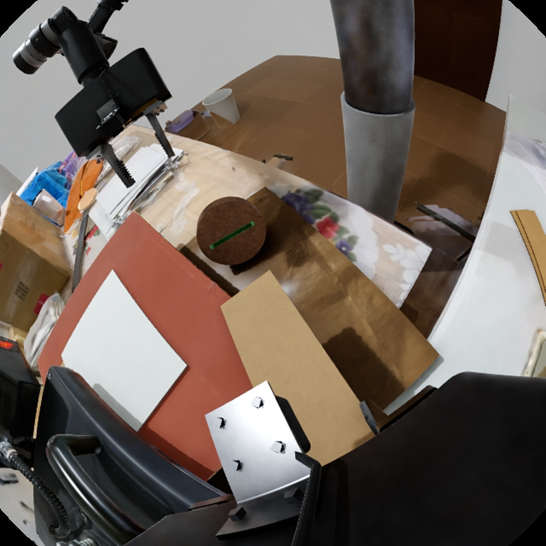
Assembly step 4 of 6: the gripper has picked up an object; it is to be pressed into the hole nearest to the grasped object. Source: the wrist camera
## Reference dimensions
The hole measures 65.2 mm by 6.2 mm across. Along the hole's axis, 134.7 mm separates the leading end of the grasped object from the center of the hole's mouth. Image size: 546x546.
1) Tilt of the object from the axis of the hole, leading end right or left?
Left

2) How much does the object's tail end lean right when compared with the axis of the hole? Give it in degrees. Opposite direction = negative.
8

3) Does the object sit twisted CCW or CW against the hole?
It sits twisted 5° CCW.

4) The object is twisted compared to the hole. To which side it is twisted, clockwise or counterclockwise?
Counterclockwise

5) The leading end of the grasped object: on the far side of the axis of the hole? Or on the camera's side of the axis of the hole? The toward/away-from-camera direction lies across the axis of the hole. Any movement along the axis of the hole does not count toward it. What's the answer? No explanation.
Camera's side

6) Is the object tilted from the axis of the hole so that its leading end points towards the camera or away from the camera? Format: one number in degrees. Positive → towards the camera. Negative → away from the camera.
5

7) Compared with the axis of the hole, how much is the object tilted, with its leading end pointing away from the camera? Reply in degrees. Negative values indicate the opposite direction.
-5

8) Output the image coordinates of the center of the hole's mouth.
(231, 235)

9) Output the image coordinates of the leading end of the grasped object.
(245, 289)

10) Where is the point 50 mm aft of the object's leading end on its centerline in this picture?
(264, 325)

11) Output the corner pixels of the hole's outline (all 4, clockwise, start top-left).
(211, 244), (250, 222), (252, 225), (214, 247)

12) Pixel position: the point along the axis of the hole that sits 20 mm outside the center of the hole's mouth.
(233, 241)

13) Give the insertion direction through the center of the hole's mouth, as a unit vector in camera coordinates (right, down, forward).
[-0.25, -0.56, 0.79]

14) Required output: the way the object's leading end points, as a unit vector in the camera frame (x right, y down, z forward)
[-0.40, -0.58, 0.71]

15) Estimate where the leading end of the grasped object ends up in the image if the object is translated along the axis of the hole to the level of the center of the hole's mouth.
(230, 232)
